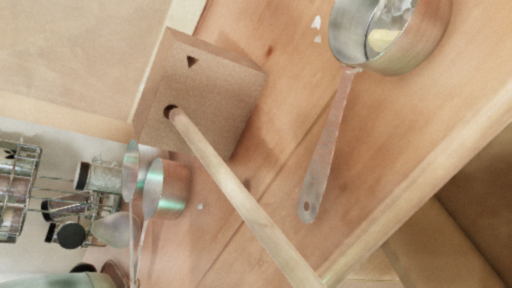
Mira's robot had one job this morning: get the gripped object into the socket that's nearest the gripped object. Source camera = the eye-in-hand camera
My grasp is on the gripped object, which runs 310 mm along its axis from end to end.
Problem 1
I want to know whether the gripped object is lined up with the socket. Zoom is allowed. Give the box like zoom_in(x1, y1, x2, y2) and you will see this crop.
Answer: zoom_in(120, 50, 220, 150)
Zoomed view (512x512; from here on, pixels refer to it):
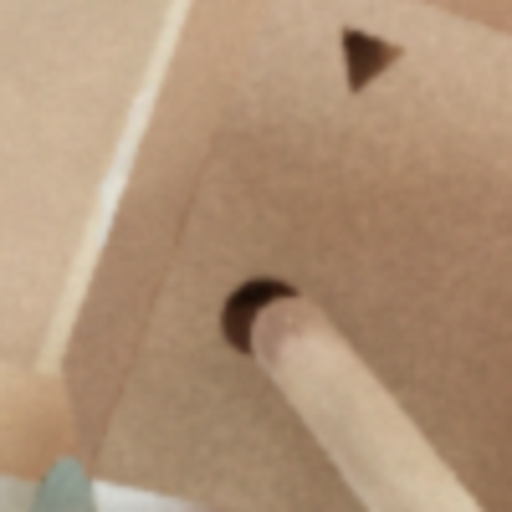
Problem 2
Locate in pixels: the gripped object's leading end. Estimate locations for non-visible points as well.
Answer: (280, 323)
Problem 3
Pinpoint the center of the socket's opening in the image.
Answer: (262, 317)
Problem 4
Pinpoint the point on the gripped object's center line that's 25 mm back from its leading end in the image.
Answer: (343, 405)
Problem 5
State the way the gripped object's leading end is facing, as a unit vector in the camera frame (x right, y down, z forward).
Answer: [-0.50, -0.52, 0.69]
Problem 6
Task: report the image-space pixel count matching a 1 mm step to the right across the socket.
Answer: 6.4
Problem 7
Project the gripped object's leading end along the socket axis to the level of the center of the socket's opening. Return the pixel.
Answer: (257, 269)
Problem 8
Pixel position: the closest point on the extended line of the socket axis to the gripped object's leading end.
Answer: (285, 373)
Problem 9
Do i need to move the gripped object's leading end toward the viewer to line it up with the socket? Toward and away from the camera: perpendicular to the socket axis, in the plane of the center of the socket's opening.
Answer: No
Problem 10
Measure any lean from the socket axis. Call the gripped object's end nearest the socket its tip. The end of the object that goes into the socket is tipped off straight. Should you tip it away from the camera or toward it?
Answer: away
